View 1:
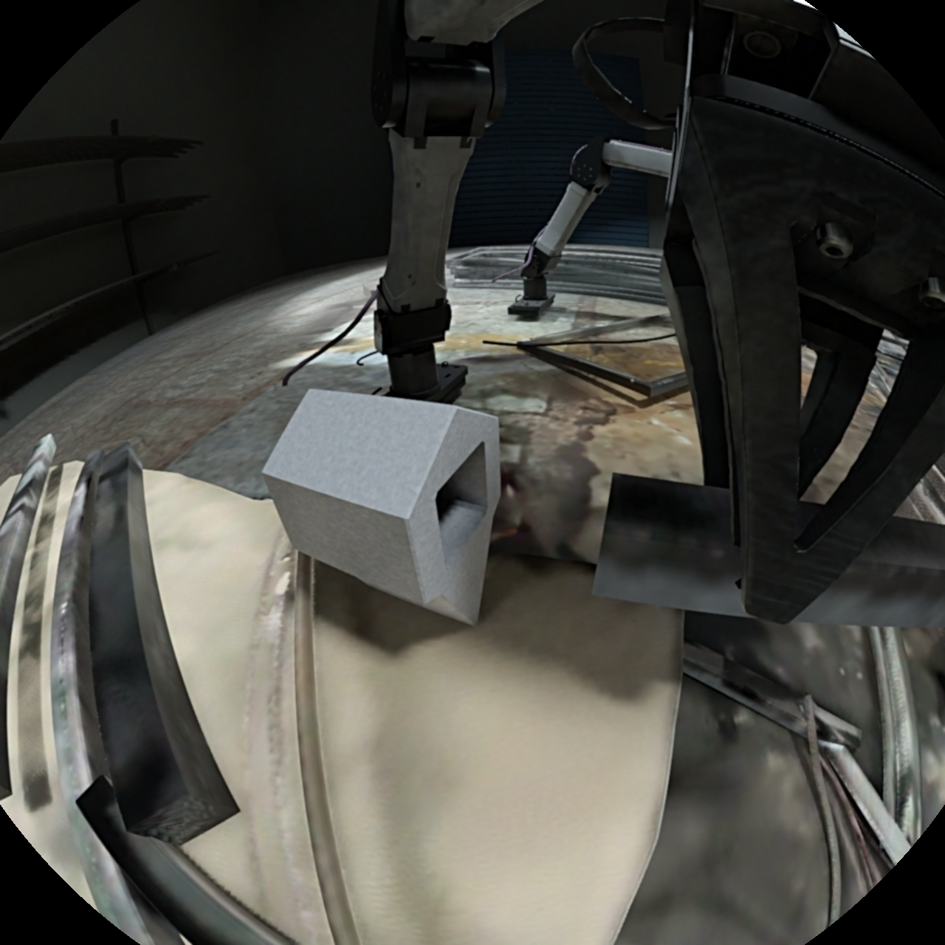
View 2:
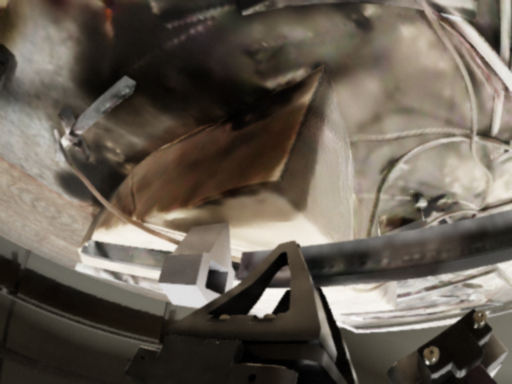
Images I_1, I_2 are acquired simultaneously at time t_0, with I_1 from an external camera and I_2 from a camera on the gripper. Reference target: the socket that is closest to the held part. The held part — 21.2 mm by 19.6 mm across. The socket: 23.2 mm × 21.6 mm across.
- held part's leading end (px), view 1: (603,532)
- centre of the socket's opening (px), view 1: (465,504)
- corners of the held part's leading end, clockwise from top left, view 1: (612,469), (603,528), (603,535), (590,597)
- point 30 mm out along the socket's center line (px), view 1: (598,536)
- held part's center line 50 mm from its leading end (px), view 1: (805,561)
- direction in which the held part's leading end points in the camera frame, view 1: [-0.93, -0.14, 0.35]
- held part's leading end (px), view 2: (248,270)
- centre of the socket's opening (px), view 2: (217,278)
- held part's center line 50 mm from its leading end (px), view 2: (319,266)
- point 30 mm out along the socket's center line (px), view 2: (251,278)
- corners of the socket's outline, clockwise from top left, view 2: (210,259), (228,270), (224,296), (204,287)
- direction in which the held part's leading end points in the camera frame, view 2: [-0.82, 0.19, 0.54]
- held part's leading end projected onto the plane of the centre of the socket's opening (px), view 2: (213,271)
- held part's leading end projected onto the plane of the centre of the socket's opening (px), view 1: (477,502)
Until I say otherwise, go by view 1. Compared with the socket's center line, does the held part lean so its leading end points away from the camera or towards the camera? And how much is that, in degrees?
towards, 2°
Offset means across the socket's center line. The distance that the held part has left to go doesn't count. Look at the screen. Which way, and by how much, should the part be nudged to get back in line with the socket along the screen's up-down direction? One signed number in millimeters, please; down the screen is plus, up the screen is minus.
+1 mm
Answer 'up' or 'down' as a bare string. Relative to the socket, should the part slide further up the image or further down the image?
down
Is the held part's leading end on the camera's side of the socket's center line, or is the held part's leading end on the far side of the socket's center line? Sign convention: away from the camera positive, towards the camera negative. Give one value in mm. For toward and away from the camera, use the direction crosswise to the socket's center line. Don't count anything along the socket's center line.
+7
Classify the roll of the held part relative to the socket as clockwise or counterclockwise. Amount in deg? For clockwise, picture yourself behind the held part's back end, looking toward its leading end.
clockwise, 1°
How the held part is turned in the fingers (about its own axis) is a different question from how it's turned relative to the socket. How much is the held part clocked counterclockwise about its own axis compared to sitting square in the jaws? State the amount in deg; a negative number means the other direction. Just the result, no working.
+21
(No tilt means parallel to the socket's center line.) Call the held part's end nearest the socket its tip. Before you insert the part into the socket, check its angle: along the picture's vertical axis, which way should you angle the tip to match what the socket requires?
Up
